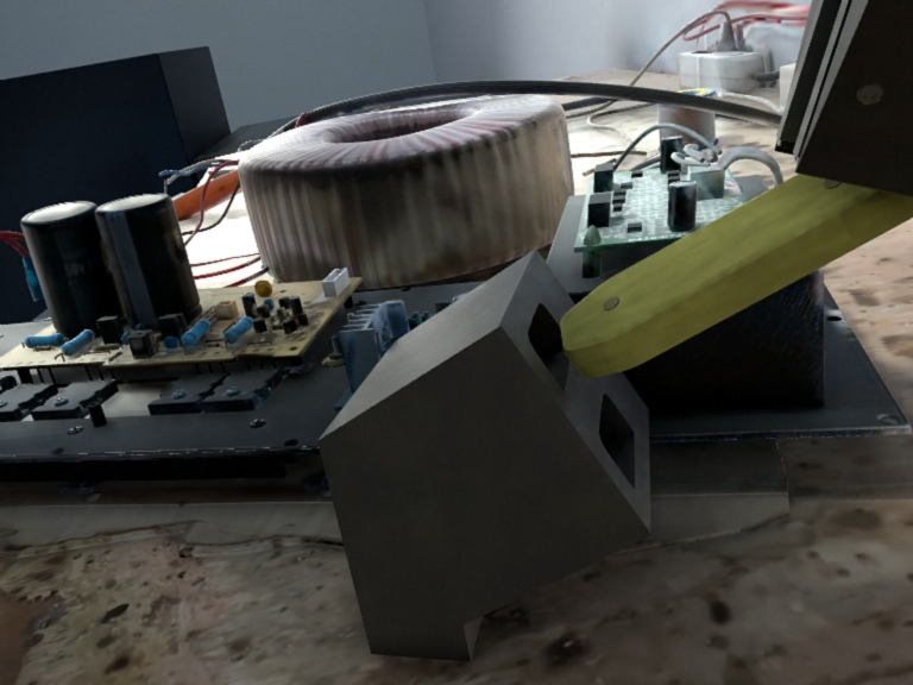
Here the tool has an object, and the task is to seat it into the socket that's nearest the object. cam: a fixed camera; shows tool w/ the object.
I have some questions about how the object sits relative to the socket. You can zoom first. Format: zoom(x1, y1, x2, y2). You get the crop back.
zoom(503, 120, 913, 530)
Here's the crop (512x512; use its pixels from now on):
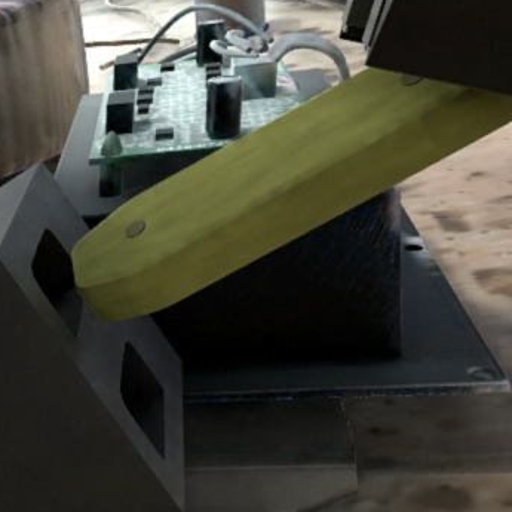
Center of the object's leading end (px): (81, 285)
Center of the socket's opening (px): (60, 277)
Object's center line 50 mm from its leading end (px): (362, 136)
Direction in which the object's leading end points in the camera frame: [-0.81, 0.46, 0.35]
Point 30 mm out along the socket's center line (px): (212, 185)
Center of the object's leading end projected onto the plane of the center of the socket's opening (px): (67, 293)

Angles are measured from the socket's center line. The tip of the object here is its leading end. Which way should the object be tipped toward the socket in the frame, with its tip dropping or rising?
dropping

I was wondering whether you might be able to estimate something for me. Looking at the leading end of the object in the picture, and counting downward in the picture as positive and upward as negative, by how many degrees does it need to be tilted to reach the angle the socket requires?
+3°

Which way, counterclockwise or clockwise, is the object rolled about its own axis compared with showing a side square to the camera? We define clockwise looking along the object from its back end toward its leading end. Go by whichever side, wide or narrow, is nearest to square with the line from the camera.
Counterclockwise

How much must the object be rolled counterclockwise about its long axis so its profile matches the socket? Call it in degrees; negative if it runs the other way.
-19

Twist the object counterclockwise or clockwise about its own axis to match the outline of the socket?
Clockwise
